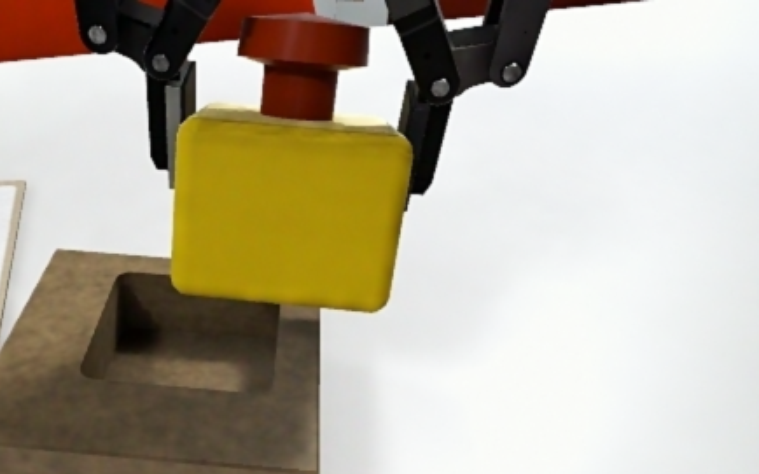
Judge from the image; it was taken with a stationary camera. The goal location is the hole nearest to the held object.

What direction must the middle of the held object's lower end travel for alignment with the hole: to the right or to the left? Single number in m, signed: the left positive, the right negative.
0.0334

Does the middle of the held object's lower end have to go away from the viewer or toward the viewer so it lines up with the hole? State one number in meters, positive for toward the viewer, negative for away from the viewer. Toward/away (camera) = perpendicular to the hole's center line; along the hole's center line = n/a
-0.0090

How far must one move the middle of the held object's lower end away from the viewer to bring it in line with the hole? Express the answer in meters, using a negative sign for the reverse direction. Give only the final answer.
0.0090

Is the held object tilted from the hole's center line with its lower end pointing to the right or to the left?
Left

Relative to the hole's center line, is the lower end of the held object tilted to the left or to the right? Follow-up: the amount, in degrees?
2° left

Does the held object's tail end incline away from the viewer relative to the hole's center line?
Yes

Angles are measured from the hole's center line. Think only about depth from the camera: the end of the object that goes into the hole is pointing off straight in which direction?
Toward the camera

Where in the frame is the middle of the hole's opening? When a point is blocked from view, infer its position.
[188, 326]

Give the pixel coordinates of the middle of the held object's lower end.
[279, 276]

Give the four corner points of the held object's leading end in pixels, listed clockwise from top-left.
[199, 244], [363, 260], [380, 317], [174, 296]

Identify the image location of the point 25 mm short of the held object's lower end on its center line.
[286, 207]

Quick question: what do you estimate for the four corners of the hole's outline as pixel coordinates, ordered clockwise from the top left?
[118, 270], [281, 284], [273, 394], [75, 377]

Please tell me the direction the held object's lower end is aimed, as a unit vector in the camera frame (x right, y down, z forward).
[-0.08, 0.92, 0.39]

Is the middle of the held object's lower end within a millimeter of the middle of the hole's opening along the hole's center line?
No

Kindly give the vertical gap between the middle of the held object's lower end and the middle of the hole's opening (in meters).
0.0308

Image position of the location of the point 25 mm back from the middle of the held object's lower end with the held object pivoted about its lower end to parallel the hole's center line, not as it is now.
[285, 214]

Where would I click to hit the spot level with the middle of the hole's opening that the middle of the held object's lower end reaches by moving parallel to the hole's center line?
[273, 344]
